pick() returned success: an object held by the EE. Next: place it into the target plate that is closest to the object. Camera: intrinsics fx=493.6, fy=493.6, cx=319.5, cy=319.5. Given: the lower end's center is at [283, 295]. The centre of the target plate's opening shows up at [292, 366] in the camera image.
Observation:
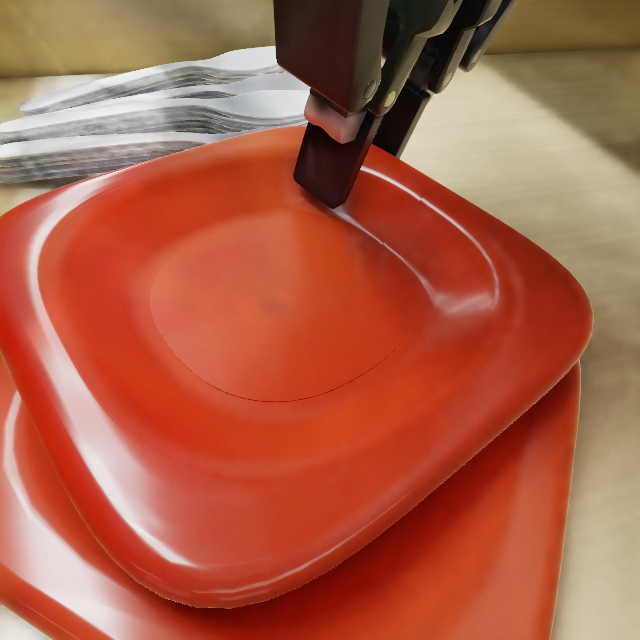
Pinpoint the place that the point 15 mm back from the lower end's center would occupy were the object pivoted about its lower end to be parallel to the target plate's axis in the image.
[283, 258]

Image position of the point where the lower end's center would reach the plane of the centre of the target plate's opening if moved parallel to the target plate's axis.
[282, 303]

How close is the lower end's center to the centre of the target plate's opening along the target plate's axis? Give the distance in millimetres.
4 mm

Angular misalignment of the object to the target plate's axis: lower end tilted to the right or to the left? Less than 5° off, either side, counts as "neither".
neither

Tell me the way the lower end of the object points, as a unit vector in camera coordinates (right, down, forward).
[-0.06, 0.69, 0.72]

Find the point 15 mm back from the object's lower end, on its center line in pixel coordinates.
[283, 258]

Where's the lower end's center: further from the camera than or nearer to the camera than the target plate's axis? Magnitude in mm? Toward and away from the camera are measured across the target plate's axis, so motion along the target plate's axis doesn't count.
Further, 26 mm

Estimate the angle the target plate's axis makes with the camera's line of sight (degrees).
38.0°

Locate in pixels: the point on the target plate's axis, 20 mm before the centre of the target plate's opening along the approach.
[294, 319]

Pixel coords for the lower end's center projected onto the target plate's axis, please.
[292, 358]
